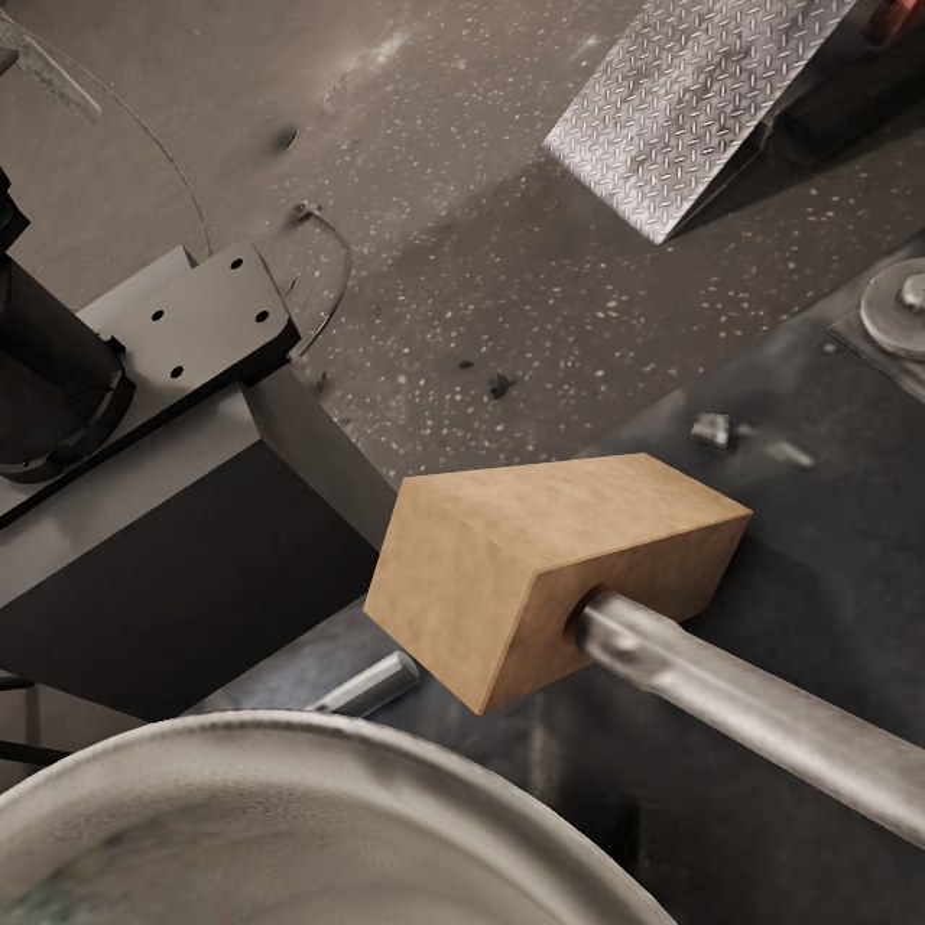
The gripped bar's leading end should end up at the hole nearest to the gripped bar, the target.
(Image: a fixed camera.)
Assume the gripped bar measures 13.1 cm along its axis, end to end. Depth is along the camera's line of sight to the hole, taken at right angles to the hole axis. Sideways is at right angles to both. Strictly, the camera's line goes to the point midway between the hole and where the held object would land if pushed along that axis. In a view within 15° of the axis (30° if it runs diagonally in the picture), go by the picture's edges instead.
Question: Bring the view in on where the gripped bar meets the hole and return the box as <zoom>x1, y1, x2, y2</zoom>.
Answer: <zoom>490, 470, 890, 870</zoom>
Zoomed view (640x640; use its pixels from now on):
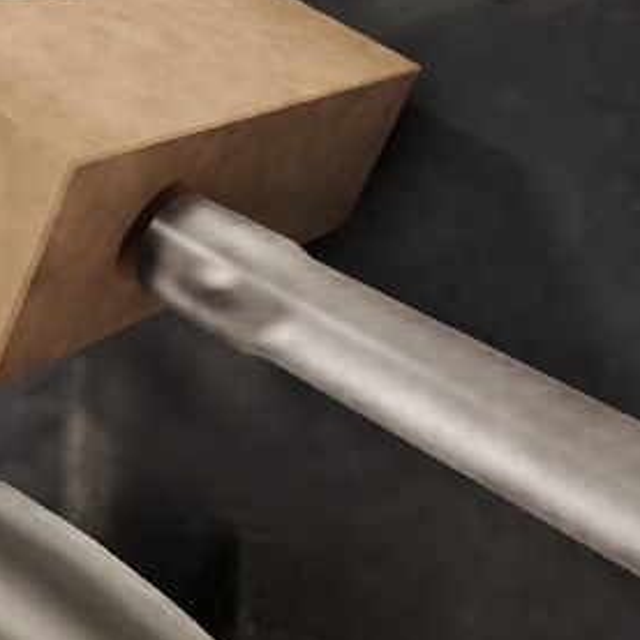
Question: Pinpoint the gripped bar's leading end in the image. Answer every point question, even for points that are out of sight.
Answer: (176, 247)
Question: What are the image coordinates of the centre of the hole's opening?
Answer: (156, 235)
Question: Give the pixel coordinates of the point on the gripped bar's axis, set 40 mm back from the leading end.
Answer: (509, 429)
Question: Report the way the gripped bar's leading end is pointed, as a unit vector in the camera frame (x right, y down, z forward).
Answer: [-0.64, -0.27, 0.71]
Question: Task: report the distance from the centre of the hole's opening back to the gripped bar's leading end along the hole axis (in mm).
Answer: 3.0 mm
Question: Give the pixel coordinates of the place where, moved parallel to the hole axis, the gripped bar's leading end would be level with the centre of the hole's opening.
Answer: (156, 233)
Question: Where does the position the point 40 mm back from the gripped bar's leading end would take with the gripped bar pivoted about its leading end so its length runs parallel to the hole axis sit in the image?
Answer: (500, 481)
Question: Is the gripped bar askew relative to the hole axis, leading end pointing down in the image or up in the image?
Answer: down
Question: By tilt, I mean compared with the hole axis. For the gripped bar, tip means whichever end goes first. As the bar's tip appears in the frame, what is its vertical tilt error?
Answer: Tip tilted down
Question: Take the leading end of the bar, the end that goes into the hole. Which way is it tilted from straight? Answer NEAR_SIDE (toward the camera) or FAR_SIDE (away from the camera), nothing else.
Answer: FAR_SIDE
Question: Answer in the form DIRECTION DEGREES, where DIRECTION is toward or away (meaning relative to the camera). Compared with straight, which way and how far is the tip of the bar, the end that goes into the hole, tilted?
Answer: away 11.5
